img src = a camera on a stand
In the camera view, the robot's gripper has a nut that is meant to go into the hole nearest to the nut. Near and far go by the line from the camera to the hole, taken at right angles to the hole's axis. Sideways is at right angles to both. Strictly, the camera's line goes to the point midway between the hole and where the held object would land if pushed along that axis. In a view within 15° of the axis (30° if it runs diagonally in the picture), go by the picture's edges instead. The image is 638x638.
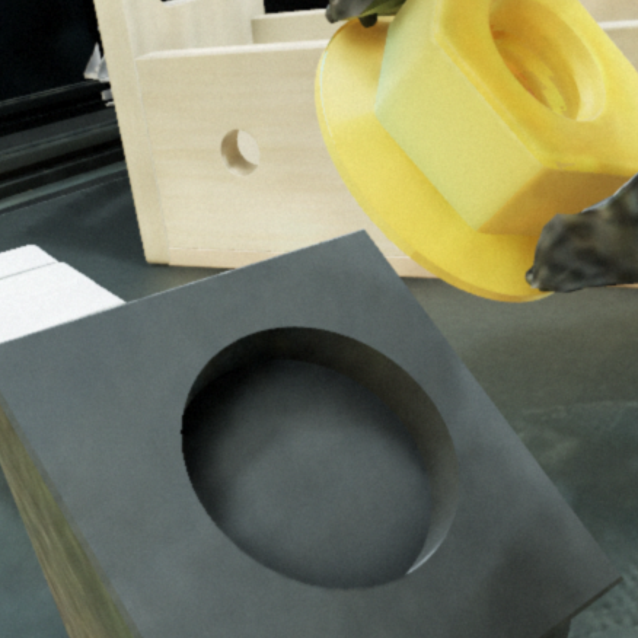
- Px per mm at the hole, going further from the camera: 6.6
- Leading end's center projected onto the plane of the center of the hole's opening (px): (356, 324)
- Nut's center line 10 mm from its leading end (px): (529, 79)
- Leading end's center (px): (460, 156)
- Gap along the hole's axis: 28.4 mm
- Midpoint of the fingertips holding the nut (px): (452, 151)
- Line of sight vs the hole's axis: 36°
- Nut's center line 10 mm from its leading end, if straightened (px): (514, 68)
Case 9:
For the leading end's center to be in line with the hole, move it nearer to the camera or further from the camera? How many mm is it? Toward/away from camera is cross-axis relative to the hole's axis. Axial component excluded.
Nearer, 19.9 mm
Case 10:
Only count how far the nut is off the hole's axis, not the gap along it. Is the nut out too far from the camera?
Yes
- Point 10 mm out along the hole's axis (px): (358, 406)
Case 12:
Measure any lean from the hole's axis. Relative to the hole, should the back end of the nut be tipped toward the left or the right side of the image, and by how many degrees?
Toward the left side, 10 degrees
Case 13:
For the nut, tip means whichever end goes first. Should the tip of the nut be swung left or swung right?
It should be swung right.
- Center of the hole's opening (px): (327, 448)
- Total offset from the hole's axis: 20.7 mm
